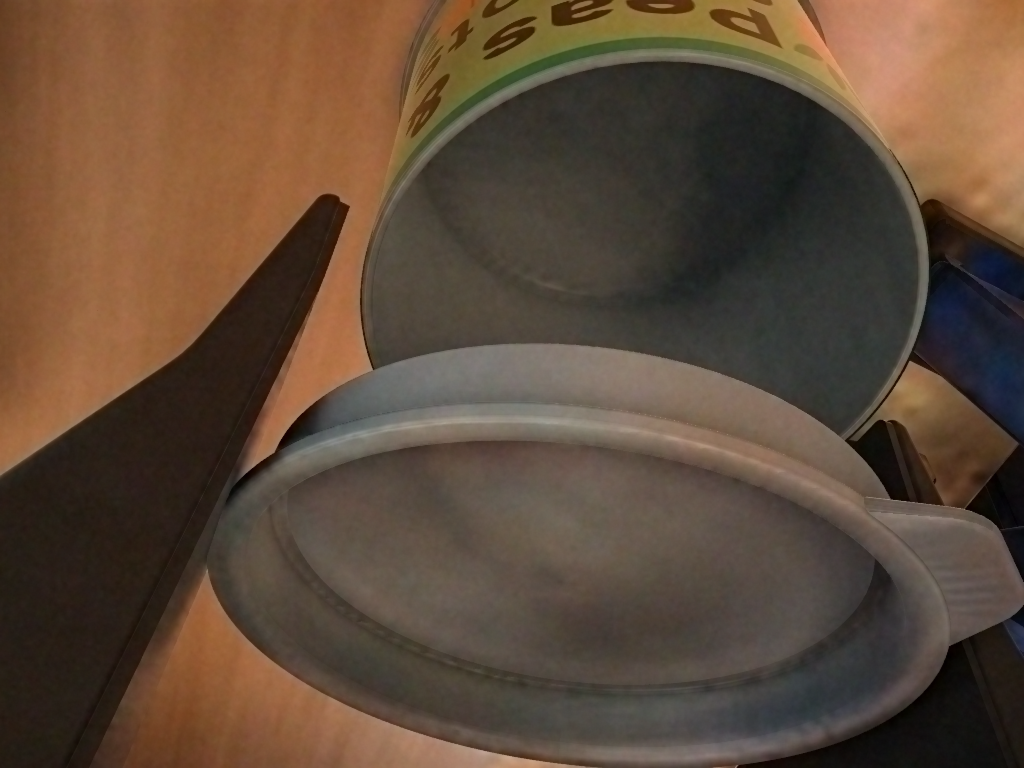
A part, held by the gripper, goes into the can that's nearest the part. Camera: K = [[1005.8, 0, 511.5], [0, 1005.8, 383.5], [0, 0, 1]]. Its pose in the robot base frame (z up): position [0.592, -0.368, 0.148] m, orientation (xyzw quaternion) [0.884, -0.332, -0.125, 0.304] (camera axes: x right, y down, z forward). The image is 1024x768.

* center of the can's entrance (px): [640, 326]
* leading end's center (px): [572, 547]
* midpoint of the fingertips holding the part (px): [615, 357]
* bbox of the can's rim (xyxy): [371, 61, 917, 515]
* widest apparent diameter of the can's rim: 550 px
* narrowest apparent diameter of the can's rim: 447 px
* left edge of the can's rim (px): [375, 349]
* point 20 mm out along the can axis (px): [656, 444]
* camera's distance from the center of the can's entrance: 11.5 cm
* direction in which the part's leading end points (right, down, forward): [0.13, -0.77, 0.63]
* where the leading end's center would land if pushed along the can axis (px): [566, 375]
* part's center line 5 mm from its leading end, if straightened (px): [574, 587]

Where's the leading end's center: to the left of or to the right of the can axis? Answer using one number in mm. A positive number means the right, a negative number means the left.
-9

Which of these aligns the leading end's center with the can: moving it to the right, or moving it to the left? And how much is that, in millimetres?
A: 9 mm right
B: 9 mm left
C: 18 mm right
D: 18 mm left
A

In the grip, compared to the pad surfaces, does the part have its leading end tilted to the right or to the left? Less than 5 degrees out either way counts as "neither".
neither

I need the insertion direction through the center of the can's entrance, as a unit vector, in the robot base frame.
[0.00, 0.00, -1.00]

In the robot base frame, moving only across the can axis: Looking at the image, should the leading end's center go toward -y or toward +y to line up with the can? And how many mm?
0 mm

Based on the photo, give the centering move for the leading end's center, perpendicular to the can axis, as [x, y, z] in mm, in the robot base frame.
[10.9, 0.0, 0.0]

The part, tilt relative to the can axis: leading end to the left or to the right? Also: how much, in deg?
right, 8 degrees

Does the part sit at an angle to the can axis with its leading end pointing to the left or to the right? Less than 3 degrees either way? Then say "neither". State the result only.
right

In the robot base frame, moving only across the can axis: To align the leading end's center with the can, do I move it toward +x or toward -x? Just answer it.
+x

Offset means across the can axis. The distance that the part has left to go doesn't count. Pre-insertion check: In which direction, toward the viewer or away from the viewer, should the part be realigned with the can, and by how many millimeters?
Toward the viewer, 6 mm

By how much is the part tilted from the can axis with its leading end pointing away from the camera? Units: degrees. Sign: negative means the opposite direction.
-11

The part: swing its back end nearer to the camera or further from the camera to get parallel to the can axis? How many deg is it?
nearer, 11 degrees
